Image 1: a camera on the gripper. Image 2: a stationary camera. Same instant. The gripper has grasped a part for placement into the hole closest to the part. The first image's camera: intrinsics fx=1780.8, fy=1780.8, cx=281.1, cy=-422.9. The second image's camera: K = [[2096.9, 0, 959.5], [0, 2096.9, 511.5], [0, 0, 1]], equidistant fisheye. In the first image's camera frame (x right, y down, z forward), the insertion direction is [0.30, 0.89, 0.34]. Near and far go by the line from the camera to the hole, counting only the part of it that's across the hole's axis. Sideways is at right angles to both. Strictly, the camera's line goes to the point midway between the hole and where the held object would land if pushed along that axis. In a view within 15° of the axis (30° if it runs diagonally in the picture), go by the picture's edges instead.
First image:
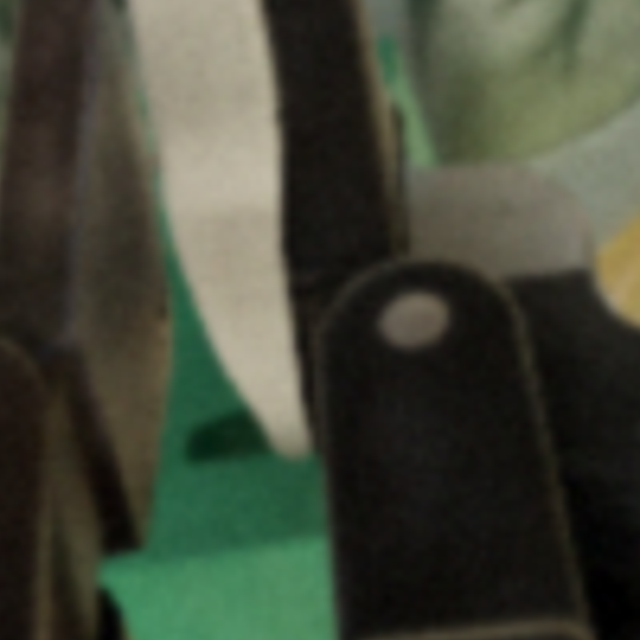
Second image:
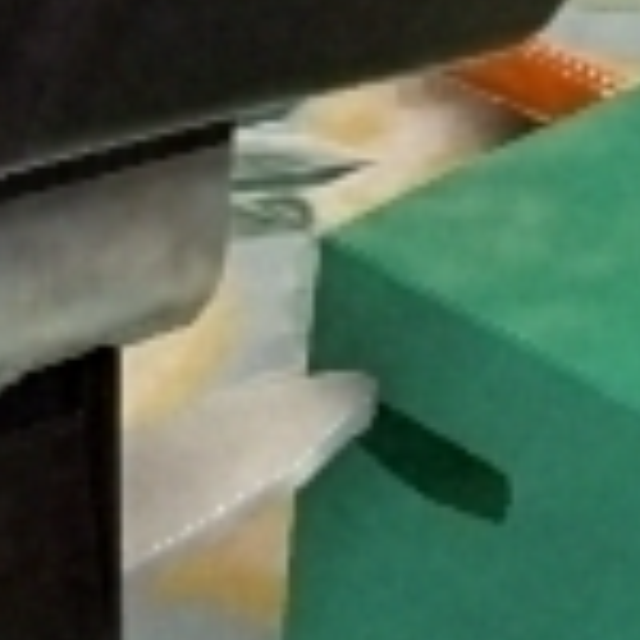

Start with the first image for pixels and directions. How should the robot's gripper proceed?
Tilt the part's tail end 7° left, pivoting on its leading end. Shift the part 2.6 mm left and 5.7 mm farther from the camera. Then slide it straight in.

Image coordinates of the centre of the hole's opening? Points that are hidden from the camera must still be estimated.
[259, 429]

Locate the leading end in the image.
[299, 446]

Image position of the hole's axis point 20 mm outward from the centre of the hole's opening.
[191, 263]

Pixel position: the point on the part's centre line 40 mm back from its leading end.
[207, 69]

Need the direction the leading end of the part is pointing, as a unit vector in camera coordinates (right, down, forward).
[0.19, 0.93, 0.32]

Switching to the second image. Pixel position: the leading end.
[366, 390]

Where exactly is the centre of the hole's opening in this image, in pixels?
[426, 462]

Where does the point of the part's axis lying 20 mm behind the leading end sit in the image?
[135, 506]

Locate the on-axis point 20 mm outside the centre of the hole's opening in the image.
[226, 591]

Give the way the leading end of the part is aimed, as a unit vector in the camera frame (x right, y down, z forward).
[0.54, -0.39, 0.74]

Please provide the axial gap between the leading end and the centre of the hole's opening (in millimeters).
1.7 mm

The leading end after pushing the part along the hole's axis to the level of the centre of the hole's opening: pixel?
[382, 381]

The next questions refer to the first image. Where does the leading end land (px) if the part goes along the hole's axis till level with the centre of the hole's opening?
[304, 460]

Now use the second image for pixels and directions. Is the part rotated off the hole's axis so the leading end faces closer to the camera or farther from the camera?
closer

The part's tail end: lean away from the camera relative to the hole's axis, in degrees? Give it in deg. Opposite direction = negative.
+6
